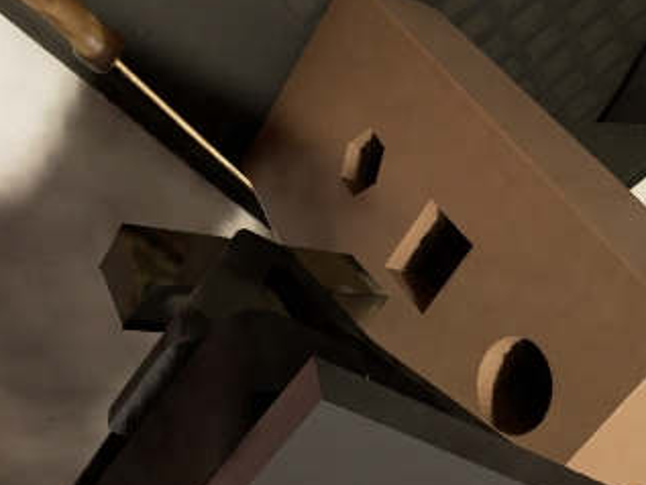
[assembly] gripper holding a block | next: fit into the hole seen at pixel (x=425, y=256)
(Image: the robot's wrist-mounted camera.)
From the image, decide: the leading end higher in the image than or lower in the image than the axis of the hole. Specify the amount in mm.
15 mm lower
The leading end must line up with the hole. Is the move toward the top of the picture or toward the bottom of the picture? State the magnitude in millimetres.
15 mm up
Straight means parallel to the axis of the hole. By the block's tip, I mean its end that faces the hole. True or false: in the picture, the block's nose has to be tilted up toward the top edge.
False
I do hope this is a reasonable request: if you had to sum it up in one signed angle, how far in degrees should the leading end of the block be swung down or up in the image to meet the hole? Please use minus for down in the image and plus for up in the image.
-2°
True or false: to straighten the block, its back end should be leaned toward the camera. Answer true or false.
false
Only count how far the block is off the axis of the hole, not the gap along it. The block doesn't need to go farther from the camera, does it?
No, it doesn't.
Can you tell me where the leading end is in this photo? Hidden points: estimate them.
(351, 301)
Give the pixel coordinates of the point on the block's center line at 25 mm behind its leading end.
(281, 294)
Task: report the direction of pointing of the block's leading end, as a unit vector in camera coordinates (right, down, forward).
[0.70, 0.18, 0.69]
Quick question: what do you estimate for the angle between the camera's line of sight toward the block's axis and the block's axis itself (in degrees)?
42
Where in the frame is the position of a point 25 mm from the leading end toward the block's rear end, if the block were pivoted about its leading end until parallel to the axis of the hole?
(270, 287)
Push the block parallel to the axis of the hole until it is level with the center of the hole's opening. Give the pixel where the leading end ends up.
(384, 307)
